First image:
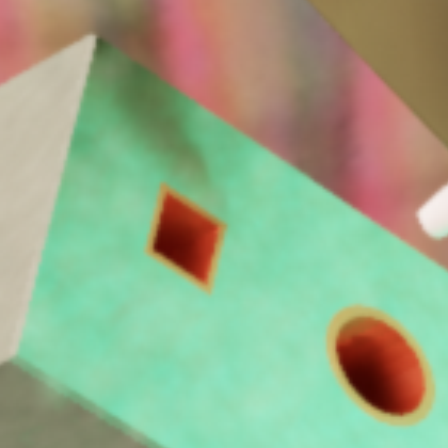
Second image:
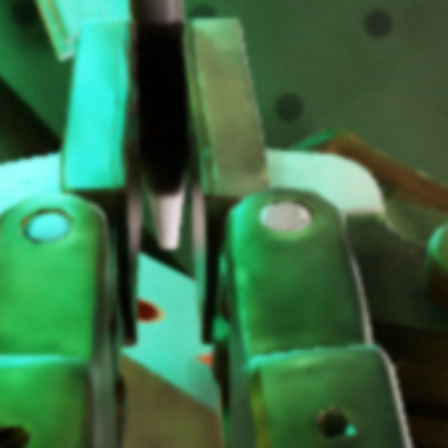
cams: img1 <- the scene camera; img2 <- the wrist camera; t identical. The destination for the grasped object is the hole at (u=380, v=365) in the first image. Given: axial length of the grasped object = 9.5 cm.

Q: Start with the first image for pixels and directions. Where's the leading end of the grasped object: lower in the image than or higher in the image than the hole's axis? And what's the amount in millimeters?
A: 7.7 mm higher
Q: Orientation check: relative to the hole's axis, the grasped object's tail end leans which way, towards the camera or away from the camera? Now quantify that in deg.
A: 12° away
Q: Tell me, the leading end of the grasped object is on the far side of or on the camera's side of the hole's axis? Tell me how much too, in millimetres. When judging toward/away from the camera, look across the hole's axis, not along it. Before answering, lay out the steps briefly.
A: The first image: leading end at (428, 224), hole at (380, 365)
The second image: leading end at (168, 247), hole at (132, 308)
Let g be the gap along the axis, d the offset away from the first image's camera, and s the offset downward in the first image
s ≈ -7.7 mm
In the first image it looks 7.5 mm out along the axis: 0.74 g + 0.67 d + 0.01 s = 7.5
In the second image it looks 3.6 mm across the axis (right is positive): -1.0 d - 0.08 s = 3.6
Solving: g = 12.9 mm, d = -3.0 mm
Answer: 3.0 mm to the camera's side
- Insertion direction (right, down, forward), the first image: [-0.73, 0.36, 0.59]
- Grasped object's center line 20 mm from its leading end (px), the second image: (160, 107)
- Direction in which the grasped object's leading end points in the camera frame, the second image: [0.06, 0.91, 0.40]
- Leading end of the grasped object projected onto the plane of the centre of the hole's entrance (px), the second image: (153, 332)
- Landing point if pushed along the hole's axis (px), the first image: (309, 284)
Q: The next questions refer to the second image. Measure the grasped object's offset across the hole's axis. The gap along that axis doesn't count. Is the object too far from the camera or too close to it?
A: Too close to the camera, by 7.3 mm.
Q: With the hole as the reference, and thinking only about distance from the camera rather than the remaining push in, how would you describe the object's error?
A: Closer to the camera than the target
